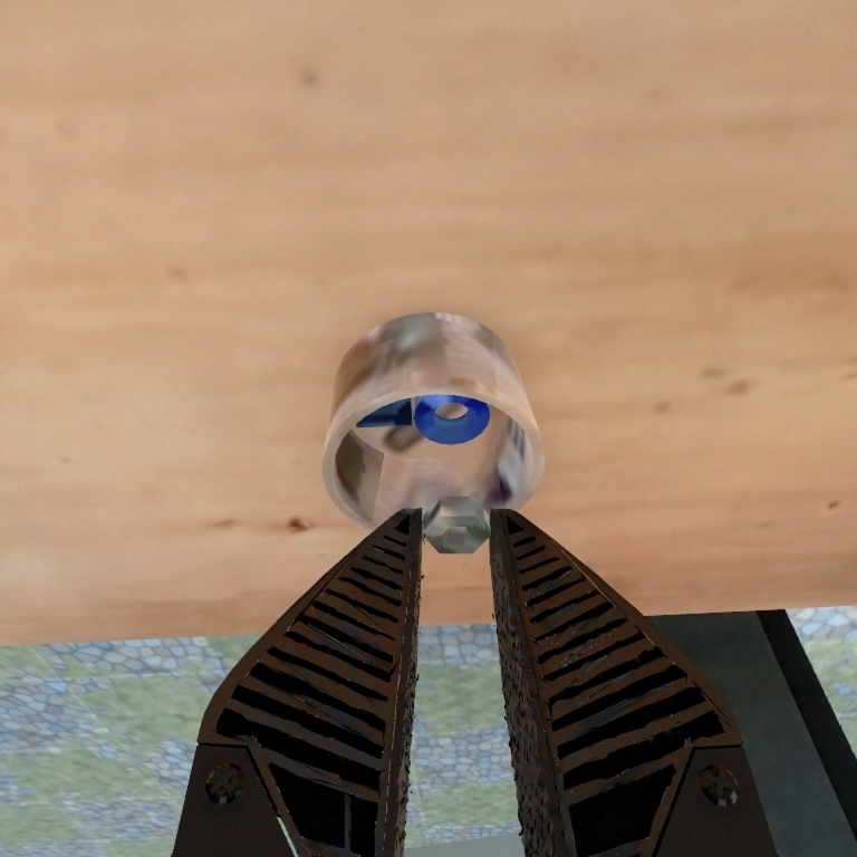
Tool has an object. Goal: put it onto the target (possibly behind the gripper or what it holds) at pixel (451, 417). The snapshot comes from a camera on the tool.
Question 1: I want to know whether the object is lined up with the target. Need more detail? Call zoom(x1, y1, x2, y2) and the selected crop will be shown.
zoom(290, 350, 540, 600)
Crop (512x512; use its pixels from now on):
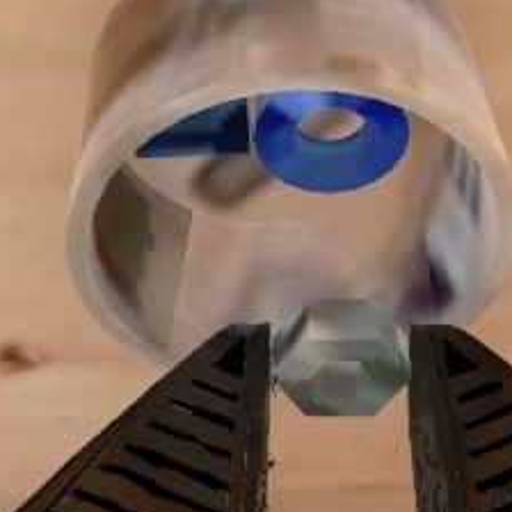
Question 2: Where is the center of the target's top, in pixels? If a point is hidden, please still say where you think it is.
(331, 137)
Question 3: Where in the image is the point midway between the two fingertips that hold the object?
(339, 347)
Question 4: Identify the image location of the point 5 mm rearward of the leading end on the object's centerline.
(341, 379)
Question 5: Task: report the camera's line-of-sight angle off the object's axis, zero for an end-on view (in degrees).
49°
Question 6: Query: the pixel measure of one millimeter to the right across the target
9.8
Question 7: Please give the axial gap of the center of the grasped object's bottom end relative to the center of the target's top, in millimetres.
19 mm
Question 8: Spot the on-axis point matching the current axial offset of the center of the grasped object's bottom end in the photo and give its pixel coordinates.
(340, 275)
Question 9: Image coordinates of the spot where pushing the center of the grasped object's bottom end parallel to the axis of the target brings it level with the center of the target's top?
(331, 200)
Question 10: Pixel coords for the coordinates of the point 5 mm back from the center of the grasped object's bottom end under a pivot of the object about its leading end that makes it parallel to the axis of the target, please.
(342, 379)
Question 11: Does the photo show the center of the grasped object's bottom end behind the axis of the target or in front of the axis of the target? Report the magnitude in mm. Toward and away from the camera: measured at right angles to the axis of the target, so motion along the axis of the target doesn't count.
Behind, 9 mm
